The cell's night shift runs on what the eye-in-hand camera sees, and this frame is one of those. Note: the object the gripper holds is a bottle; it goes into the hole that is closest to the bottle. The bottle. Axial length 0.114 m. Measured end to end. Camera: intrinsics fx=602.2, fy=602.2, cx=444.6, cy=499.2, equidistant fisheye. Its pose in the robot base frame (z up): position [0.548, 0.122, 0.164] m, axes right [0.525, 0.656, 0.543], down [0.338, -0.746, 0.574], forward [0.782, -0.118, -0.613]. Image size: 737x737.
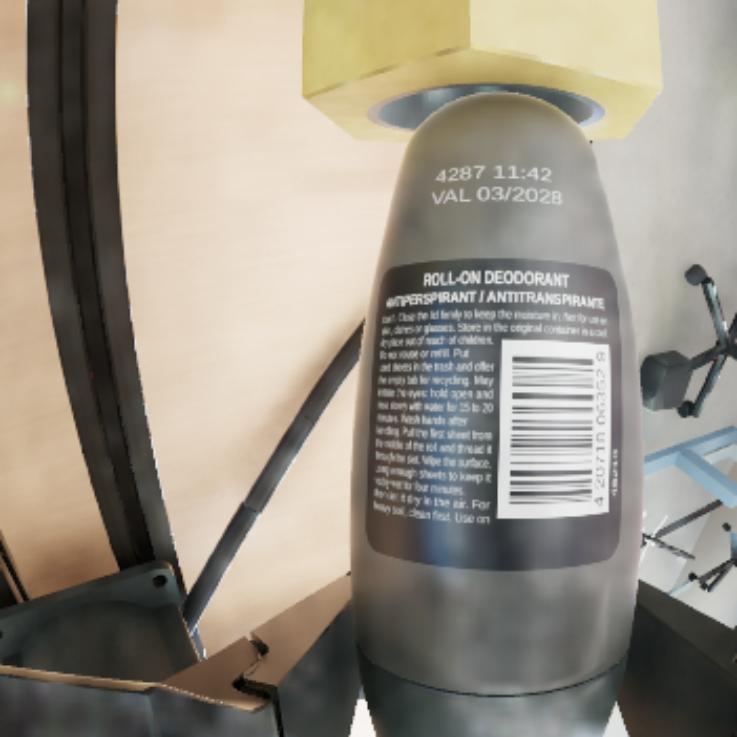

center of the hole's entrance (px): (484, 112)
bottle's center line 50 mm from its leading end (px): (497, 415)
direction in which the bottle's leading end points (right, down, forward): [0.01, -0.98, -0.20]
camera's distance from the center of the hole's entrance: 10.9 cm
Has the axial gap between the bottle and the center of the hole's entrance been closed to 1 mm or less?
yes
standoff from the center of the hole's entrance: 0.6 mm
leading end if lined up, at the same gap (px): (485, 115)
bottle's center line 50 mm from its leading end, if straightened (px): (499, 409)
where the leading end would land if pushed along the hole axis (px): (497, 96)
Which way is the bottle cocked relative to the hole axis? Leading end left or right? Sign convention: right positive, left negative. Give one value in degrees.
0
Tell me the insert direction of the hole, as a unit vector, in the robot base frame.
[-0.60, 0.73, -0.33]
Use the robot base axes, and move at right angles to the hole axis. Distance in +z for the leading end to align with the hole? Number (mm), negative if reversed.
-8.4
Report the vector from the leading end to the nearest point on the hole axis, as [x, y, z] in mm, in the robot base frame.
[5.4, 0.6, -8.4]
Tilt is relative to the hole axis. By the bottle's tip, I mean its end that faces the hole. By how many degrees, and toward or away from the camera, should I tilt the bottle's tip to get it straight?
9 degrees, toward the camera.
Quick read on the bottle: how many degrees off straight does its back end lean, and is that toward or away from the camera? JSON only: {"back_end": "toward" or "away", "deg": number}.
{"back_end": "toward", "deg": 9}
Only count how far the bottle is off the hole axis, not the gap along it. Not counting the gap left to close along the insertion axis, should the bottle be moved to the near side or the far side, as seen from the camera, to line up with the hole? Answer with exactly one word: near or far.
far
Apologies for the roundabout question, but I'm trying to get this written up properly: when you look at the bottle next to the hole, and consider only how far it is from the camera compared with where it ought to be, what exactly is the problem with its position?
It's too close to the camera
